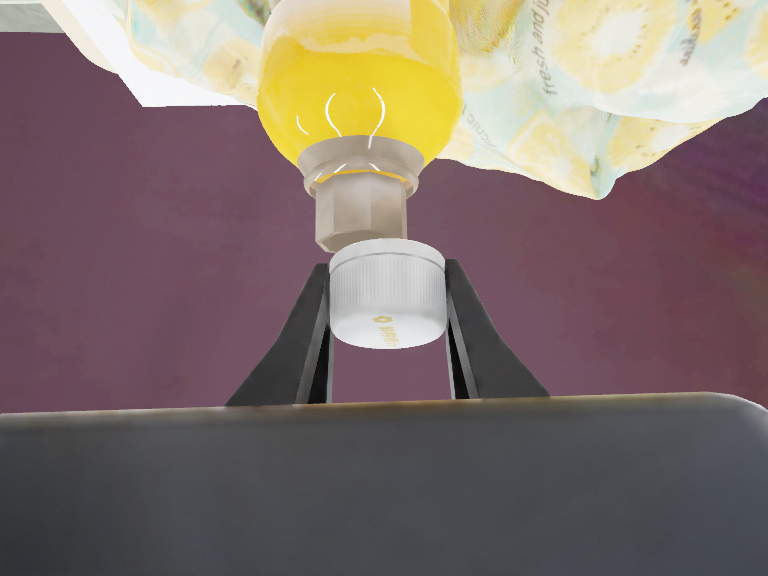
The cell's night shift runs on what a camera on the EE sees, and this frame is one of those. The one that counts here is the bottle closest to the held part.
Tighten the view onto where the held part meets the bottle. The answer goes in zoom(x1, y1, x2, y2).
zoom(290, 120, 570, 400)
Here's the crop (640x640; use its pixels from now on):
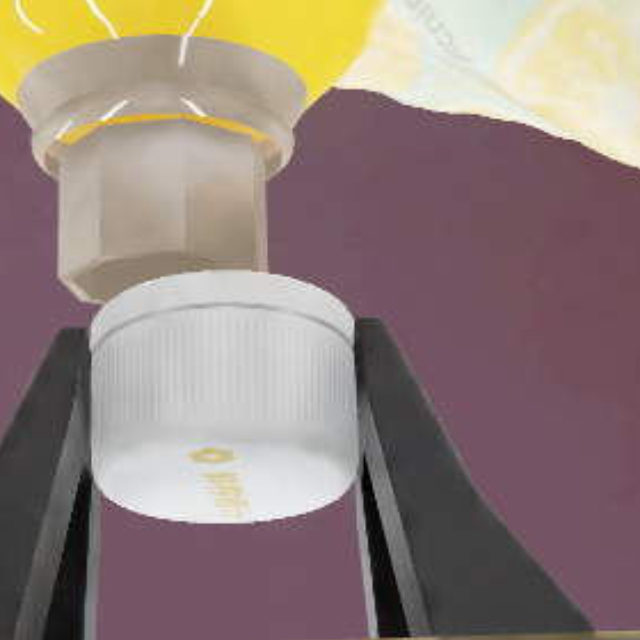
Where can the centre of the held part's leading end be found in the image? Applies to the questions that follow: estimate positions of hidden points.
(223, 332)
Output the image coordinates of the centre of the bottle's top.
(164, 282)
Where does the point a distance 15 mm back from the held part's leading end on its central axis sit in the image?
(224, 450)
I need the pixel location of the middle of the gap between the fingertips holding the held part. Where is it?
(222, 353)
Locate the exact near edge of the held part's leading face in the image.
(225, 269)
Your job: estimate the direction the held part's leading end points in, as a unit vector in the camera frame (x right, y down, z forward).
[-0.01, -0.92, 0.40]
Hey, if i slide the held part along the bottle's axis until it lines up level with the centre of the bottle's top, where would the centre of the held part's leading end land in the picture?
(221, 273)
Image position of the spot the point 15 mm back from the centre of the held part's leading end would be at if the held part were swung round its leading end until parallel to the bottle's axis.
(225, 457)
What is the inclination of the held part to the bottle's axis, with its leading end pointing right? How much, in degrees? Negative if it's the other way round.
1
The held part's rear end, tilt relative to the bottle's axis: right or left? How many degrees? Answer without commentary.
left, 1 deg
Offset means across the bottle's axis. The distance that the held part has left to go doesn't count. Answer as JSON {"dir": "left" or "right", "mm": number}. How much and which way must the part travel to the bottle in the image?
{"dir": "left", "mm": 6.9}
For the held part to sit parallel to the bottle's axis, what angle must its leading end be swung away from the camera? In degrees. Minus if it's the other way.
-11
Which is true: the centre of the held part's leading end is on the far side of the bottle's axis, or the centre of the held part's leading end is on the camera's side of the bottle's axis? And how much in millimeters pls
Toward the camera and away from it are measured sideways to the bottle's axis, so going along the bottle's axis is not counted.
camera's side, 3.6 mm
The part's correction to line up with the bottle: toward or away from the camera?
Away
